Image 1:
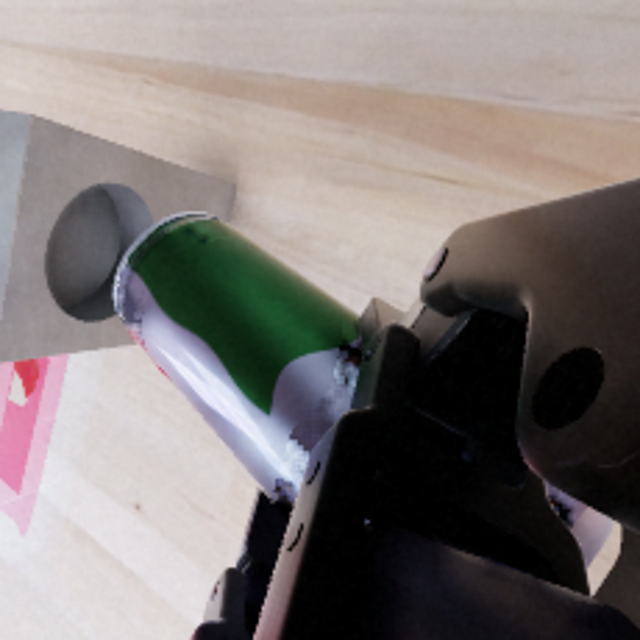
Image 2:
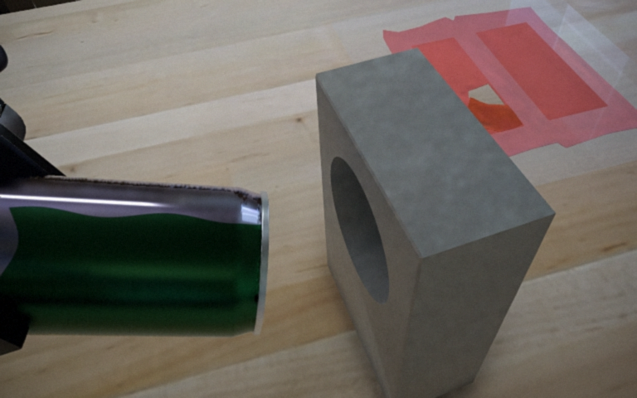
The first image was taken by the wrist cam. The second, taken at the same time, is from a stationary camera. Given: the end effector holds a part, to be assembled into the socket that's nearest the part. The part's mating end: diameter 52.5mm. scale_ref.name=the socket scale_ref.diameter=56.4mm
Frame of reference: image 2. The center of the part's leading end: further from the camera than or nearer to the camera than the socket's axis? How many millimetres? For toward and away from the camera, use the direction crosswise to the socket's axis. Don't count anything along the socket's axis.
0.1 mm further
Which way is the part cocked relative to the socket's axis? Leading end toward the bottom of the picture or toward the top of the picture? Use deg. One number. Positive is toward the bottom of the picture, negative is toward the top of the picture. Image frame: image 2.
20
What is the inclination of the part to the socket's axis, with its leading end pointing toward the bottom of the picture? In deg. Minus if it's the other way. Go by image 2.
20
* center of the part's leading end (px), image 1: [177, 276]
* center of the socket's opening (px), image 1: [106, 254]
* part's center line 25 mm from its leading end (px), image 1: [217, 312]
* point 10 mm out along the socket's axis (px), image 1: [124, 260]
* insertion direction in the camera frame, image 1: [-0.83, -0.26, 0.50]
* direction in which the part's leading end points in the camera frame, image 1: [-0.61, -0.50, 0.61]
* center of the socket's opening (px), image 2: [357, 230]
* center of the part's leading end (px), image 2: [262, 262]
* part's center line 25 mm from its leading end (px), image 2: [190, 259]
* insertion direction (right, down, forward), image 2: [0.94, -0.29, 0.18]
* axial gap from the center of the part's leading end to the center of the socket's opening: 36.5 mm
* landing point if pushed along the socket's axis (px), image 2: [357, 231]
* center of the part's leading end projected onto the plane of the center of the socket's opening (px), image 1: [107, 253]
